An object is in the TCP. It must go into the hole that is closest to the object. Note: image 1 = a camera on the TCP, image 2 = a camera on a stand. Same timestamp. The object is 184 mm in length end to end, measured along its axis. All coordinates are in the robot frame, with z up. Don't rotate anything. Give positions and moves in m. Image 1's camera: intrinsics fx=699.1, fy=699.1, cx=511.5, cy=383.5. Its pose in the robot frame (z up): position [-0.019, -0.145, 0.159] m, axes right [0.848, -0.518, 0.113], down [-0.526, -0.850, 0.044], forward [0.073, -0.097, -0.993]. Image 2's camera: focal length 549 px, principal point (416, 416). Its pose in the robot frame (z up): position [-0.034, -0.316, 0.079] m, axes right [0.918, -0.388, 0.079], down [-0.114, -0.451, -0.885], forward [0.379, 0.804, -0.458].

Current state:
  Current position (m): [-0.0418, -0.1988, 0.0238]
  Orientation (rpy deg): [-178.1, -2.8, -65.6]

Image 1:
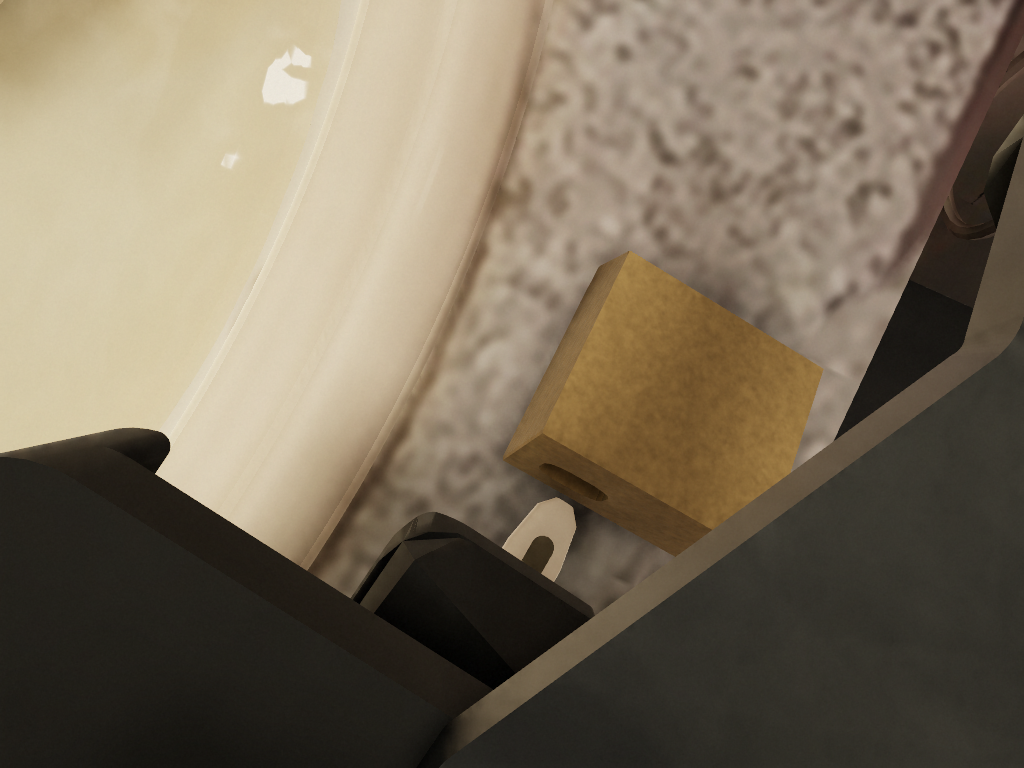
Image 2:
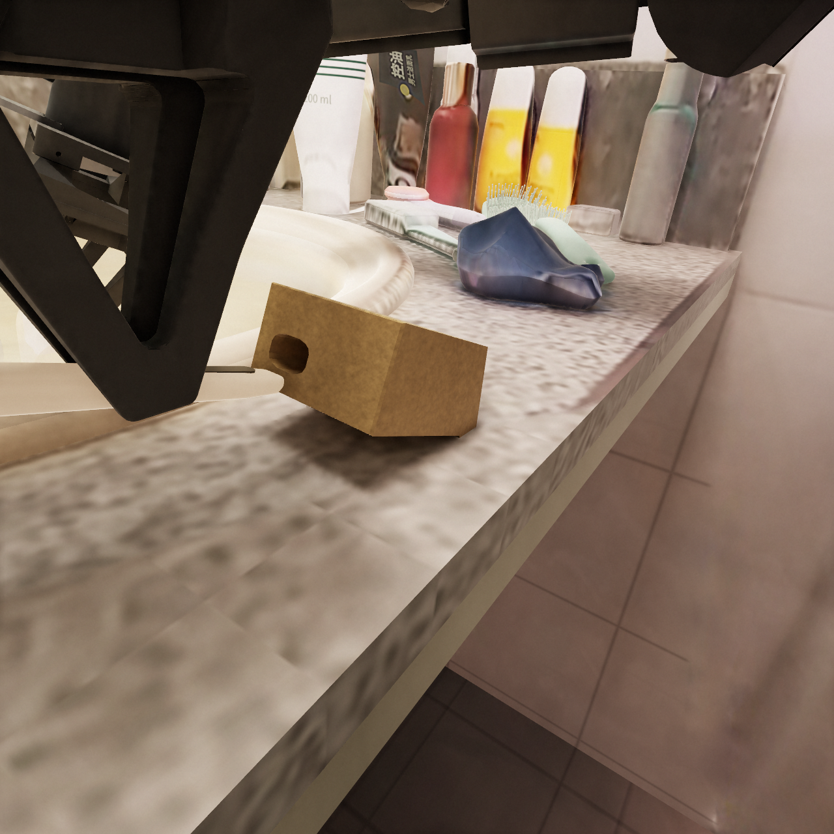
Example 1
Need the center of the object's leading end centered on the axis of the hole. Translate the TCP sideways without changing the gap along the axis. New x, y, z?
[-0.0406, -0.1958, 0.0304]
